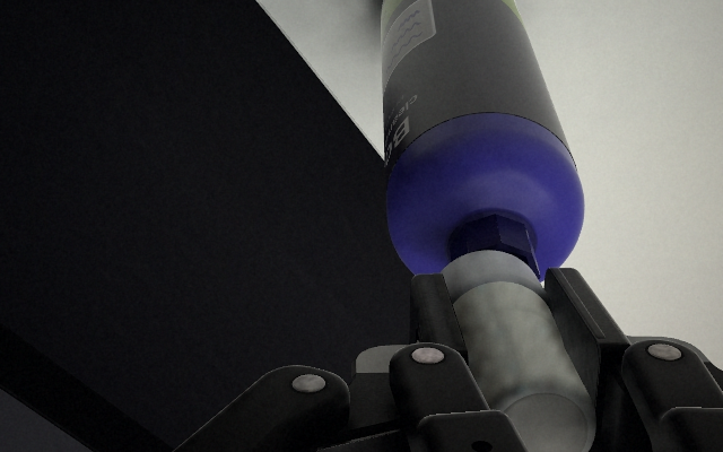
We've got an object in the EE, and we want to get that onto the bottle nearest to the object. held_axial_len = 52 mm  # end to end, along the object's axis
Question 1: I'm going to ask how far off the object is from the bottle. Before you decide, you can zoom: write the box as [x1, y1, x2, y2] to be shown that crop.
[323, 52, 723, 452]
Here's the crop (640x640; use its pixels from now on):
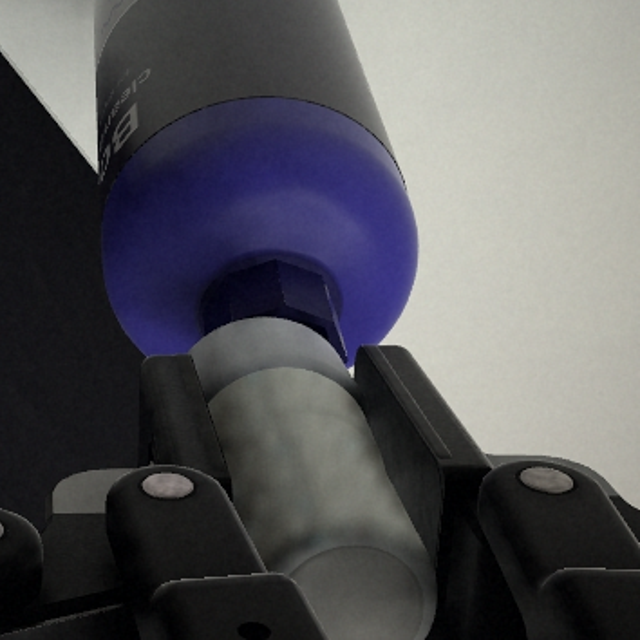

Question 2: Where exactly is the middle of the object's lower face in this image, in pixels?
(257, 402)

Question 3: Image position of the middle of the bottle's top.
(278, 359)

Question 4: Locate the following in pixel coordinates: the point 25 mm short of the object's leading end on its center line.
(294, 488)

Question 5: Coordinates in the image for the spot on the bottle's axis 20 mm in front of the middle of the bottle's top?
(297, 459)

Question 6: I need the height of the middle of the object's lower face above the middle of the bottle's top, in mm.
11 mm

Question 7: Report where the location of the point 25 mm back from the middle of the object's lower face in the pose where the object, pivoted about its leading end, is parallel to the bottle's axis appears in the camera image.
(281, 542)

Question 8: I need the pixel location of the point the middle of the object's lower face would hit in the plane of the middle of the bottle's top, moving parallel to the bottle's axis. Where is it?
(249, 352)

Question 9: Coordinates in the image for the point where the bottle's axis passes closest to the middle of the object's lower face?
(287, 409)

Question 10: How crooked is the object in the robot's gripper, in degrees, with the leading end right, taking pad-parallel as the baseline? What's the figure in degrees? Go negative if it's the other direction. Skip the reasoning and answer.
0

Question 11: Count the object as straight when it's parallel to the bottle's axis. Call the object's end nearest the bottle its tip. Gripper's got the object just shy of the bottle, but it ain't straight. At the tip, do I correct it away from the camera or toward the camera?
Toward

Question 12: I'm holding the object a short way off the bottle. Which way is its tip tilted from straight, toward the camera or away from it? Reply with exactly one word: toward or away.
away

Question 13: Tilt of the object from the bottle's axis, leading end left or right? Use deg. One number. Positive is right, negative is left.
-6

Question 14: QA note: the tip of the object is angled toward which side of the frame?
Left

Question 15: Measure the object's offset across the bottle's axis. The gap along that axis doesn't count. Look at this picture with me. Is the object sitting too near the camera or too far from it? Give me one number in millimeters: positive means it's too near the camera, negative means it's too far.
+2 mm
